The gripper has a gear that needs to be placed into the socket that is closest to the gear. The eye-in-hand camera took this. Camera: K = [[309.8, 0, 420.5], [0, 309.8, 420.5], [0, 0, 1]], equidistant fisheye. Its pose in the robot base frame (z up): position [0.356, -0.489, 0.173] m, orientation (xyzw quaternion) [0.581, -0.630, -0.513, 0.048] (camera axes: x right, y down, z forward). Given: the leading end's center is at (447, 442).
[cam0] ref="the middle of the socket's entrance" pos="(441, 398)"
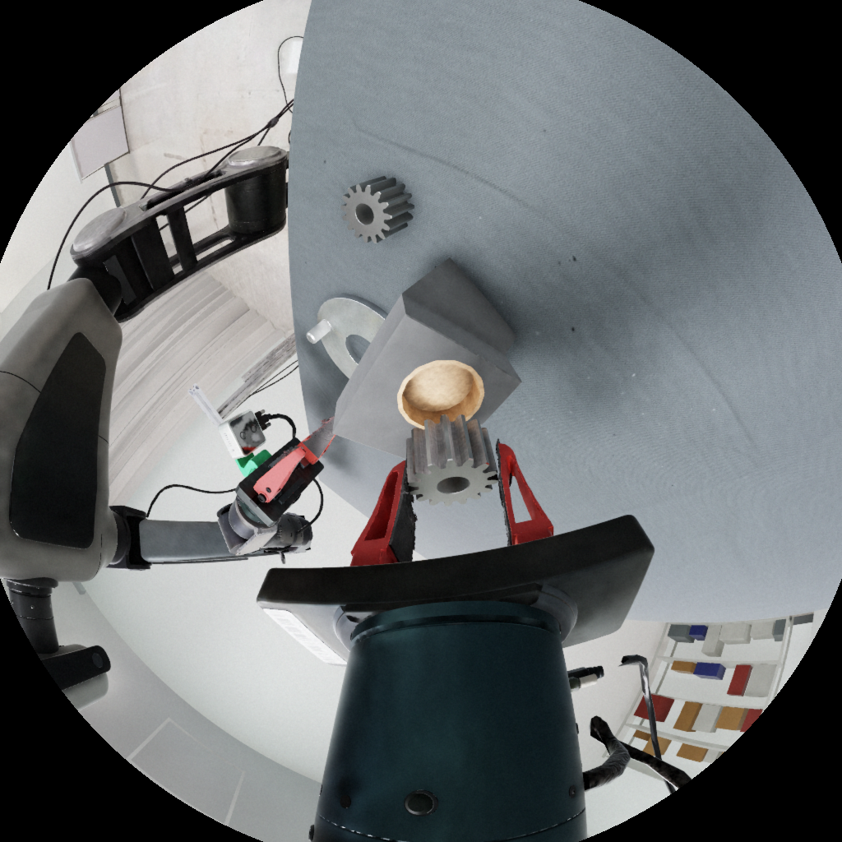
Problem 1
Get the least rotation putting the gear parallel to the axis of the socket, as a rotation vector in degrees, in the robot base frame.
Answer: [5, 3, 3]
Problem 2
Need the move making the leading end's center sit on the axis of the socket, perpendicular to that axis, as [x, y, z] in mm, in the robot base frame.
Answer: [7.0, -2.6, -2.3]
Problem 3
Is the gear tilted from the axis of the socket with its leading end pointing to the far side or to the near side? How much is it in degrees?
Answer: near side, 5 degrees
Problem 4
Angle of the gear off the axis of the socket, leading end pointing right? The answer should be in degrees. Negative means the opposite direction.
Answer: 5
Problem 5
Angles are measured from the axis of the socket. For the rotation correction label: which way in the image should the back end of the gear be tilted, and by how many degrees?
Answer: Right, 5°
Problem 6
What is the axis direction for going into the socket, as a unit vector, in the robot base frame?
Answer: [0.00, 0.66, -0.75]
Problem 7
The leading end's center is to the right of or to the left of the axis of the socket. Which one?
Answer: left
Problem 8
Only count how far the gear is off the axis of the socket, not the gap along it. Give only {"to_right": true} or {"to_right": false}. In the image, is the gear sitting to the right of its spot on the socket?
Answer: {"to_right": false}
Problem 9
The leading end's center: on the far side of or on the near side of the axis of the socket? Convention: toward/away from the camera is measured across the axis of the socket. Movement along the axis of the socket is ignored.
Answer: far side
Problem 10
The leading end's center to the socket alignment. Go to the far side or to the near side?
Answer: near side
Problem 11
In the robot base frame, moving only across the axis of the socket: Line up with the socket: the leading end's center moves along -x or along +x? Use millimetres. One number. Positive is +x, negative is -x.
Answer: 7.0
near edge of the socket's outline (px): (433, 365)
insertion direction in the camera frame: [-0.12, -0.66, 0.74]
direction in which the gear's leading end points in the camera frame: [-0.05, -0.74, 0.67]
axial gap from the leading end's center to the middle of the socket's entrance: 26.6 mm
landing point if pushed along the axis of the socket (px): (439, 409)
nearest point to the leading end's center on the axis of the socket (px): (450, 431)
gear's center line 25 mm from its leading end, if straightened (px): (457, 481)
